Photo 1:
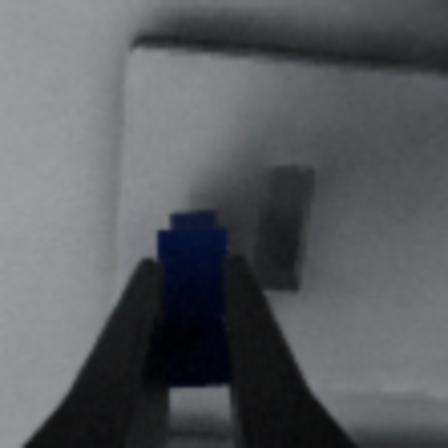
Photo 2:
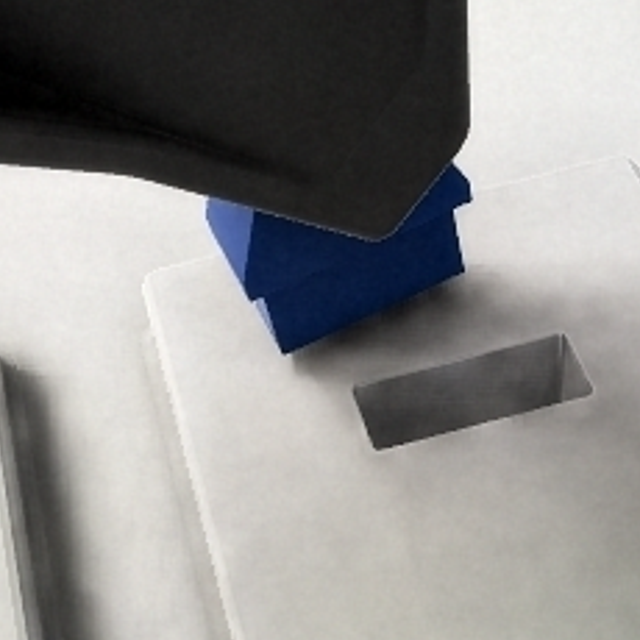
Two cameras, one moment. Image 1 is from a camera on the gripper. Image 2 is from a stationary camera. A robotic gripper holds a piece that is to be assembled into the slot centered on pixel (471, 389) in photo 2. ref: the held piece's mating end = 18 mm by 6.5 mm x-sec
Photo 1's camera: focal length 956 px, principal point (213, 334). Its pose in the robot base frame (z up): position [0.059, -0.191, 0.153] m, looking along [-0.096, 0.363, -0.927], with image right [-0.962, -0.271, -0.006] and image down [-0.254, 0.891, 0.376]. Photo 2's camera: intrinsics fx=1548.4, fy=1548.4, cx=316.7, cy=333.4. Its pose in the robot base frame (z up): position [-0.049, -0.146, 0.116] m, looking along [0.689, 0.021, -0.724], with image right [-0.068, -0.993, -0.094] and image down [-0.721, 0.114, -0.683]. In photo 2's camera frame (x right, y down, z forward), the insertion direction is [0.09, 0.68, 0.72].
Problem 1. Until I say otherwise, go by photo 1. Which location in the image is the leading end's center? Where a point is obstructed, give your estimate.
(196, 267)

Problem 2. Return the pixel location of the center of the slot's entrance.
(283, 229)

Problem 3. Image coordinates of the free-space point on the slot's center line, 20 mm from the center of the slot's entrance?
(292, 271)

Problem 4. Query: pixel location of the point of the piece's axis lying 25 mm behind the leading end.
(196, 351)

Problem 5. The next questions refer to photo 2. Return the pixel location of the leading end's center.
(360, 290)

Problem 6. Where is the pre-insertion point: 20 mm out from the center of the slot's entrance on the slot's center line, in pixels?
(466, 218)

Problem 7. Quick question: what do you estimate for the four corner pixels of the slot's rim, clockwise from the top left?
(351, 386), (563, 331), (595, 392), (375, 450)

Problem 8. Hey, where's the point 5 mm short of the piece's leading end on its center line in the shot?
(350, 253)

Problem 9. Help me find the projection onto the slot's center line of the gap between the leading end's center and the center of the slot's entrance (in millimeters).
2.5 mm

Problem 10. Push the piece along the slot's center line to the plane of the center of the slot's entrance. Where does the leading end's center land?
(362, 309)

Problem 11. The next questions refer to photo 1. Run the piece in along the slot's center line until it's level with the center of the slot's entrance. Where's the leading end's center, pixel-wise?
(197, 262)

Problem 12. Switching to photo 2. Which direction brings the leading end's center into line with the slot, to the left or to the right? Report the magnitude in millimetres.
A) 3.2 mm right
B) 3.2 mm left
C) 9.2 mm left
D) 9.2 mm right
D

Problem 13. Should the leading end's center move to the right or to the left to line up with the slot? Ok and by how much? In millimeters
Right, 9.2 mm

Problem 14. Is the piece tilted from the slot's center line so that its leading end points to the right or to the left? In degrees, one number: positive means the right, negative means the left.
+6

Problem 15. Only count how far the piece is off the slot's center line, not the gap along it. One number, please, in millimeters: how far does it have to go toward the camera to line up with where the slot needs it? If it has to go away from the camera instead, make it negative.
+10.5 mm

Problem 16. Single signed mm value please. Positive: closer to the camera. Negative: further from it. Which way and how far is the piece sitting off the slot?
-10.5

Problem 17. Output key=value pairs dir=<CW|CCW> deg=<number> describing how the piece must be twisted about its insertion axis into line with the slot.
dir=CW deg=8

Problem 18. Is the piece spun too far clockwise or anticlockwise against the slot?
anticlockwise

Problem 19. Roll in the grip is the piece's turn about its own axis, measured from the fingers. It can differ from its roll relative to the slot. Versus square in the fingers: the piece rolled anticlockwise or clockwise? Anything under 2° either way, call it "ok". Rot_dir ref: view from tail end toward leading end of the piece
ok

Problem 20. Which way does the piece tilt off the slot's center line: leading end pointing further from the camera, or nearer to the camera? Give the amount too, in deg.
Further, 3°

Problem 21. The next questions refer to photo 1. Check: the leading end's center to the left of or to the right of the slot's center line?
Left

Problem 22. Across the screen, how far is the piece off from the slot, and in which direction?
13.3 mm to the left
